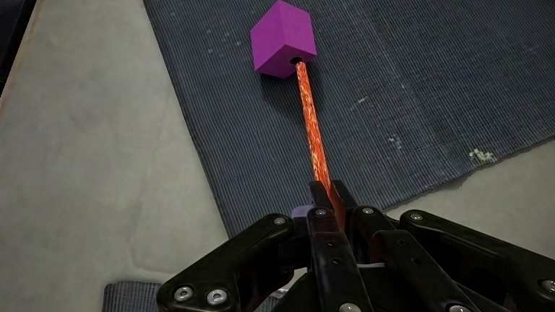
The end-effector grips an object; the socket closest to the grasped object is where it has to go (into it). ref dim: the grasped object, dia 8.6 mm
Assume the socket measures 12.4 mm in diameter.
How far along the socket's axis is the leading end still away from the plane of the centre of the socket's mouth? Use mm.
8.9 mm
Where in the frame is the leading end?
(300, 65)
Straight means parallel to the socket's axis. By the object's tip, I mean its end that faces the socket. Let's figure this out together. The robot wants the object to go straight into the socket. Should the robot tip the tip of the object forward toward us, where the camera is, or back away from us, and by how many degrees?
Forward toward us, 28.1 degrees.
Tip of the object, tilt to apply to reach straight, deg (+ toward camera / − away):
28.1°
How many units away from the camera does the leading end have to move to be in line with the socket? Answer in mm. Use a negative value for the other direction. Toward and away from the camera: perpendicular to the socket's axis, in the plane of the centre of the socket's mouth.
5.5
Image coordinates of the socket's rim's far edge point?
(296, 64)
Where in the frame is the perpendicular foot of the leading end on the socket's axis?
(297, 69)
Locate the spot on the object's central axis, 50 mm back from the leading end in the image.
(307, 100)
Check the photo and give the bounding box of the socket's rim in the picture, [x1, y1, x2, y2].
[289, 57, 302, 64]
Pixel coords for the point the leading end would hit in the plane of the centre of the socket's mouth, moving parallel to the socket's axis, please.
(299, 57)
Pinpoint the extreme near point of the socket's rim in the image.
(295, 57)
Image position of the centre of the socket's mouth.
(296, 60)
